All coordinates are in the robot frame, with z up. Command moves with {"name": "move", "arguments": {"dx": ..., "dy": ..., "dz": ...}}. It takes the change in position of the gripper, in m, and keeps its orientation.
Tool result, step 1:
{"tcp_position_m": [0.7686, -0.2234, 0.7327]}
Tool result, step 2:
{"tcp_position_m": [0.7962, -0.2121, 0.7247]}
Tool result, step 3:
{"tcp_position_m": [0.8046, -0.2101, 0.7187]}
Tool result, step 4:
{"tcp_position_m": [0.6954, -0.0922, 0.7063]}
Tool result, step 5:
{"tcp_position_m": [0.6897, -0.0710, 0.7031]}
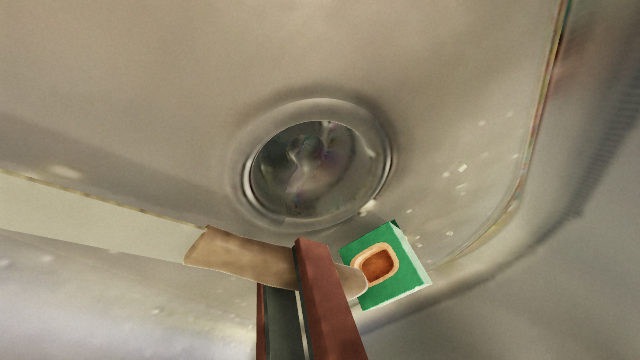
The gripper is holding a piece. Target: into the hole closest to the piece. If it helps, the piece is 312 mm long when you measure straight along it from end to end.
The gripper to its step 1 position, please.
{"name": "move", "arguments": {"dx": 0.0789, "dy": -0.1524, "dz": 0.0296}}
